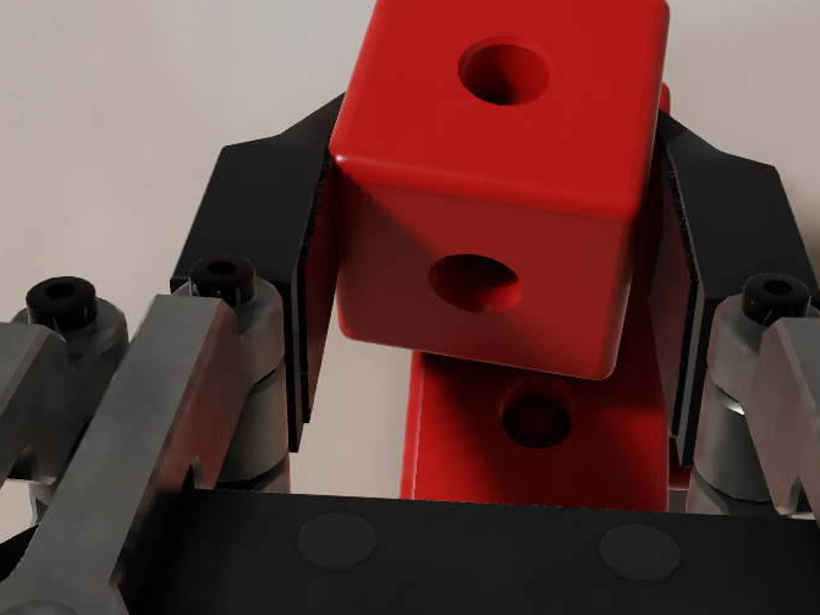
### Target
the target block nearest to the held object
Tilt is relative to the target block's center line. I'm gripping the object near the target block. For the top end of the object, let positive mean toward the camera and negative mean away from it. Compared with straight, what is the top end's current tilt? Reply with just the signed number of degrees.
-14.4
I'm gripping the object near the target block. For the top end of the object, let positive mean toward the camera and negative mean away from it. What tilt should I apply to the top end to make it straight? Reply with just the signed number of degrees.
14.4
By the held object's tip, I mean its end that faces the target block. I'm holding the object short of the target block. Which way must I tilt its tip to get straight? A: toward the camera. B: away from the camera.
B
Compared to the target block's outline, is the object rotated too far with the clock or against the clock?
with
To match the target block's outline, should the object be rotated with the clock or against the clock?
against
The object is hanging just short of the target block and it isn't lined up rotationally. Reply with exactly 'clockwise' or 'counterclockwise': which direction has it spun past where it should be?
clockwise
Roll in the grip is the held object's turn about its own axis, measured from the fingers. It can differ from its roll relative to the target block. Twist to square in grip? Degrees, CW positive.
-8.4°
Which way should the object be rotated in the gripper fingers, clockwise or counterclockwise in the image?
Counterclockwise
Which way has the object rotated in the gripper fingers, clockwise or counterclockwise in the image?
Clockwise
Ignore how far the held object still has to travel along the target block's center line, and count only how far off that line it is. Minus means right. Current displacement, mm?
7.1 mm
